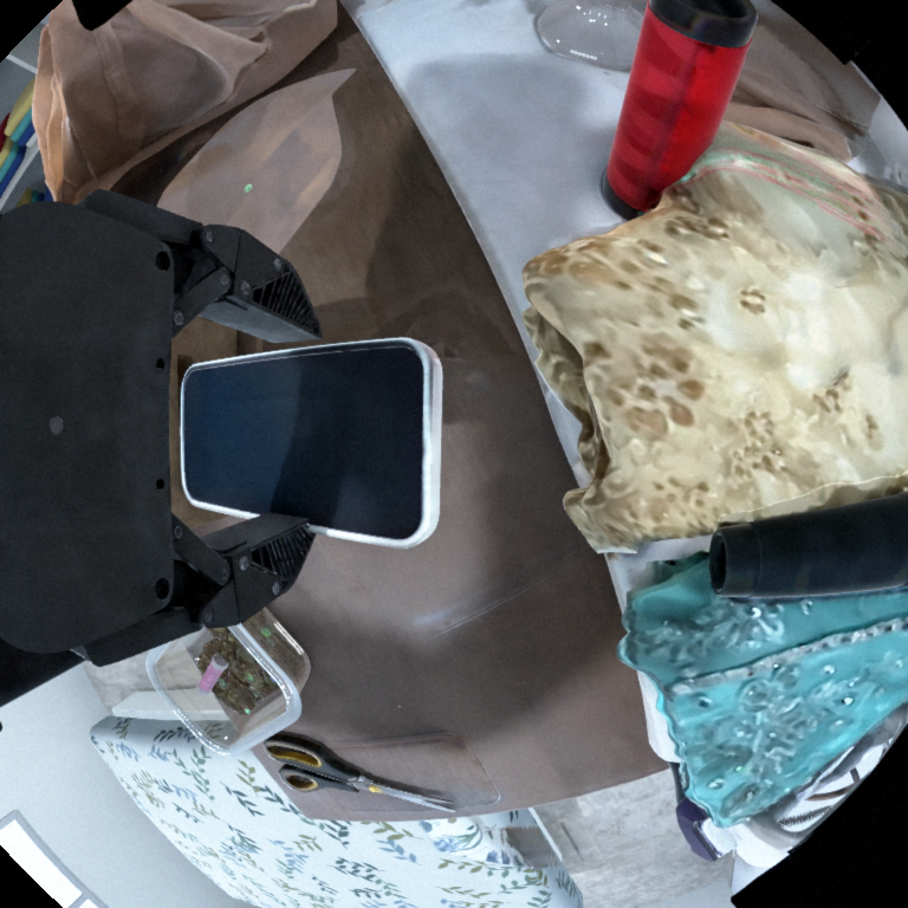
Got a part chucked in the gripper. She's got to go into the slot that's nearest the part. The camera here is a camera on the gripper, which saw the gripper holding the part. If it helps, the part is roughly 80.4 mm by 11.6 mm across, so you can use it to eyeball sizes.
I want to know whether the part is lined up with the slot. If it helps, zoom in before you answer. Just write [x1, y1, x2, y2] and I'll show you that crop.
[0, 150, 520, 670]
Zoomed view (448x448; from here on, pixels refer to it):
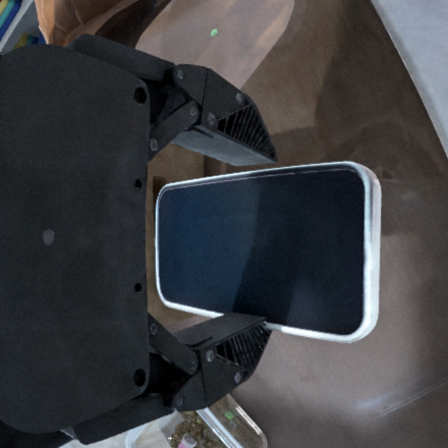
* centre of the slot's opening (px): (162, 234)
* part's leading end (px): (161, 245)
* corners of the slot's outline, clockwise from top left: (152, 175), (166, 177), (175, 291), (161, 294)
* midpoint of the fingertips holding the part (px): (265, 248)
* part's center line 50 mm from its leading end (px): (205, 246)
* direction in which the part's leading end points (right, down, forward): [-0.94, -0.05, 0.34]
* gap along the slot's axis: 6.3 mm
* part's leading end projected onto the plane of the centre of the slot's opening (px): (155, 246)
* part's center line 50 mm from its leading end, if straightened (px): (215, 237)

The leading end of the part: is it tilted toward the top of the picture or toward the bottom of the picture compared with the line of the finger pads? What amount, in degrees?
up, 1 degree

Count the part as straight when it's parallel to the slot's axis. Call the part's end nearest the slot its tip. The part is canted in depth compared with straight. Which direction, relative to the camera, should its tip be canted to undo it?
Toward the camera

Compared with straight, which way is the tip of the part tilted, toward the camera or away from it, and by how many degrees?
Away from the camera, 11°

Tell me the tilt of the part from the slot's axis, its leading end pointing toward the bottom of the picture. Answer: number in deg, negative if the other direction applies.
-5

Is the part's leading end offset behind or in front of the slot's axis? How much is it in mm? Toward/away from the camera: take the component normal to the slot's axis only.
in front, 8.5 mm

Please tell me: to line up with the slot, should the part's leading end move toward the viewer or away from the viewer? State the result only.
away

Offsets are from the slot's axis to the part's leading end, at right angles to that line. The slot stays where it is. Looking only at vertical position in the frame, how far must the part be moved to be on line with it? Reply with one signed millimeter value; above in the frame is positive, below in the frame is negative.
+7.3 mm
